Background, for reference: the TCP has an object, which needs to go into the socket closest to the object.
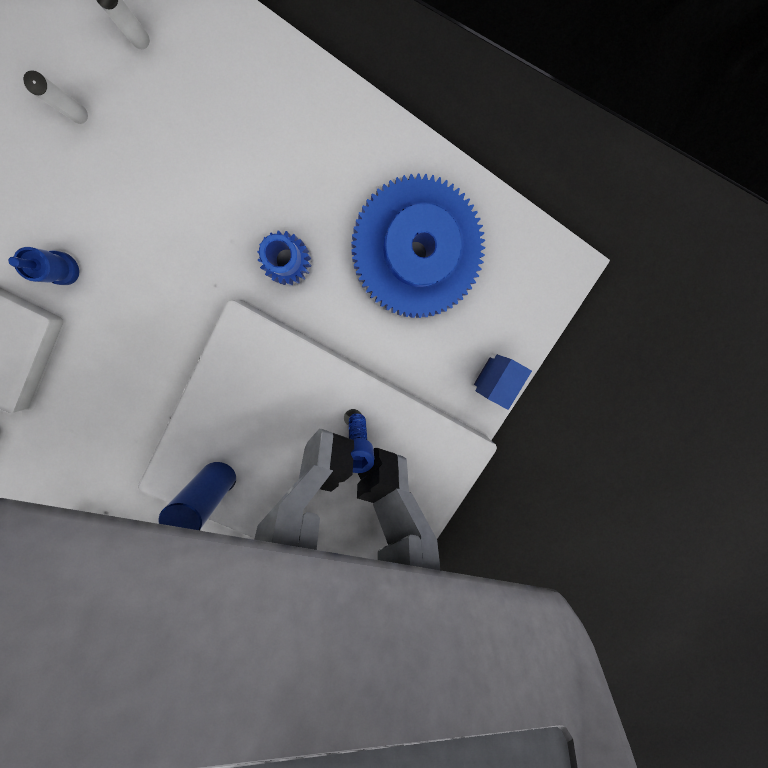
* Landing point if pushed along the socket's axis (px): (357, 417)
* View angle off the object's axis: 38 degrees
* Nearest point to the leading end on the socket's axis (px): (353, 420)
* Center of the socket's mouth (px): (353, 417)
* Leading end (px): (357, 419)
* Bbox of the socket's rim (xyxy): [343, 409, 362, 426]
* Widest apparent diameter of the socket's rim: 18 px
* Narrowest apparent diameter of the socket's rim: 17 px
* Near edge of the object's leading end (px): (357, 412)
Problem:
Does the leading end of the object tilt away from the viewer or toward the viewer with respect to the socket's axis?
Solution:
Toward
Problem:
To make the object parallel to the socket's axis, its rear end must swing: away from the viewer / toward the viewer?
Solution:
Toward
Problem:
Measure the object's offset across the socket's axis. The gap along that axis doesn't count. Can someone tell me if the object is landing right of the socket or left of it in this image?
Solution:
It's landing right of it.
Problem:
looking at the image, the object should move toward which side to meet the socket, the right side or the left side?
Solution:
the left side
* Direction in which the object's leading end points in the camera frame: [-0.09, -0.53, 0.84]
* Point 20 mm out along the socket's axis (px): (352, 432)
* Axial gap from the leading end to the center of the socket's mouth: 3.3 mm
